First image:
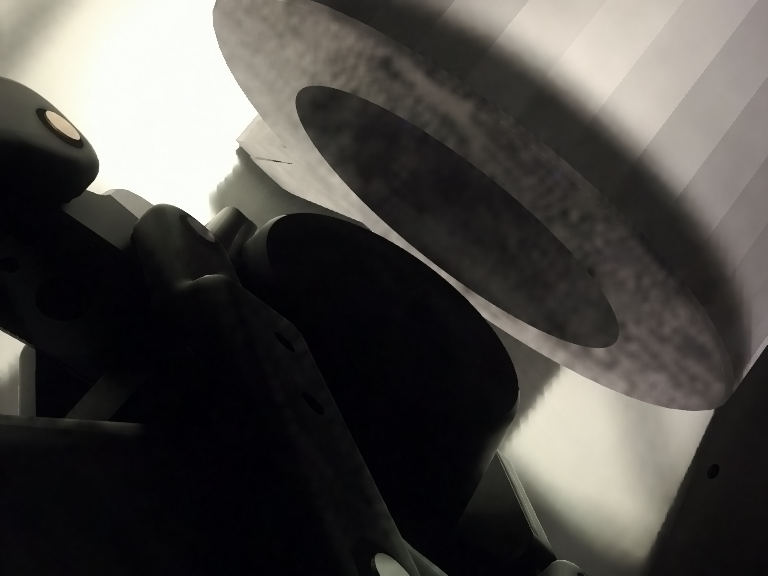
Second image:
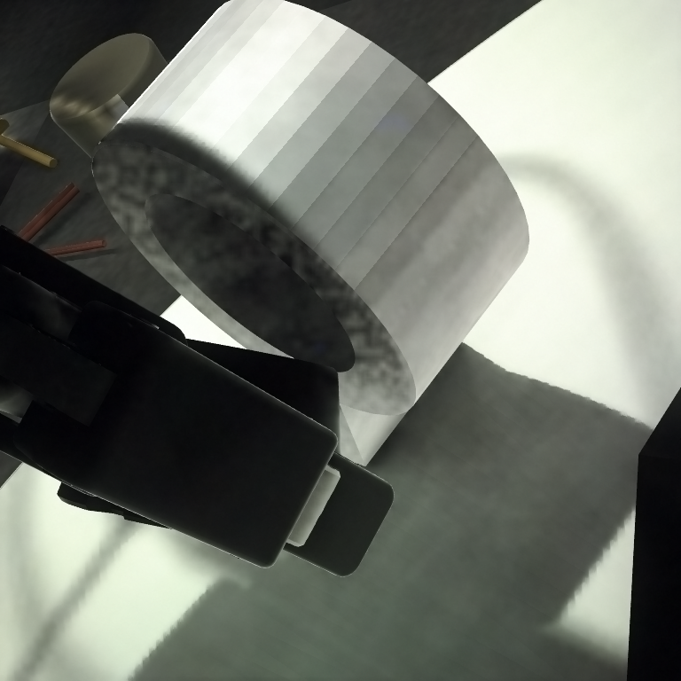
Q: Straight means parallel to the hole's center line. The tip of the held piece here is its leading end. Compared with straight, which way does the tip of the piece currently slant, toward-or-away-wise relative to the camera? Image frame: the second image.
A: Toward the camera

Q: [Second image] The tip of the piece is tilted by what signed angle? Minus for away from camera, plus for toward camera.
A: +12°

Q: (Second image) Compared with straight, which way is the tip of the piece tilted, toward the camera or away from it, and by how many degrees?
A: Toward the camera, 12°

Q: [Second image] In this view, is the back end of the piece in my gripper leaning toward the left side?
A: No

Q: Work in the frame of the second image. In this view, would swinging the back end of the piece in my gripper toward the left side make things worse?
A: No

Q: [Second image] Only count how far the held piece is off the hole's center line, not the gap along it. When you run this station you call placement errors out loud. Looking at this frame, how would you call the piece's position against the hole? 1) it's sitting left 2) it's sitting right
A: 2

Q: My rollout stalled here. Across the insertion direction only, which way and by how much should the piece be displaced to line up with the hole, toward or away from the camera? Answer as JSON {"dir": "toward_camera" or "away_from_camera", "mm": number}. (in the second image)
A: {"dir": "toward_camera", "mm": 0.9}
